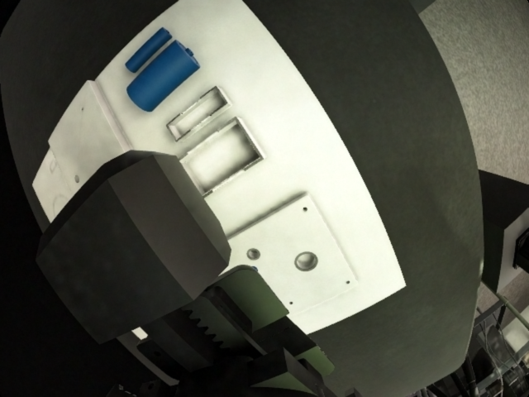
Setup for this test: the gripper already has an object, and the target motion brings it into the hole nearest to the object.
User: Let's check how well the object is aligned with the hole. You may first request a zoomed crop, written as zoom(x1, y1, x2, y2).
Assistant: zoom(210, 200, 310, 300)
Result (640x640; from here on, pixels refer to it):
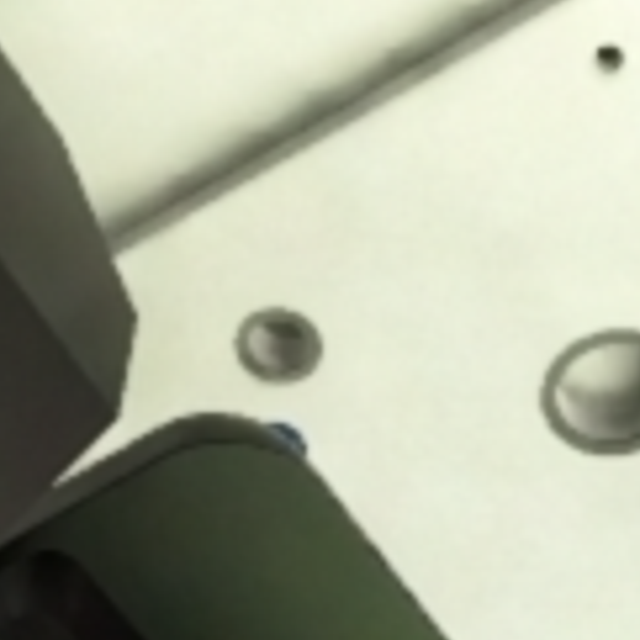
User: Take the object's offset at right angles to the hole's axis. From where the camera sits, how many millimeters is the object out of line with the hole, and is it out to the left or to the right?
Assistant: 2.6 mm, to the right
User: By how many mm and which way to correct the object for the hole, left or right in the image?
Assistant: 2.6 mm left
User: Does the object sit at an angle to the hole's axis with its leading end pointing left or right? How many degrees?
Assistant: Hard to tell from this view: somewhere between 25° left and 18° right. A closer look or another angle would help.
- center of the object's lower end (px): [274, 448]
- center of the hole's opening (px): [278, 346]
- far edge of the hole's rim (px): [272, 372]
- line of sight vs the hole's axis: 31°
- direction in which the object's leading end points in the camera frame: [0.11, -0.27, 0.96]
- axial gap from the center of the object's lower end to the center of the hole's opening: 30.2 mm
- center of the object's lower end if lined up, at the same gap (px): [248, 465]
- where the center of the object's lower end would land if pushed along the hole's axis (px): [301, 330]
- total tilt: 2°
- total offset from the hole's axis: 4.4 mm
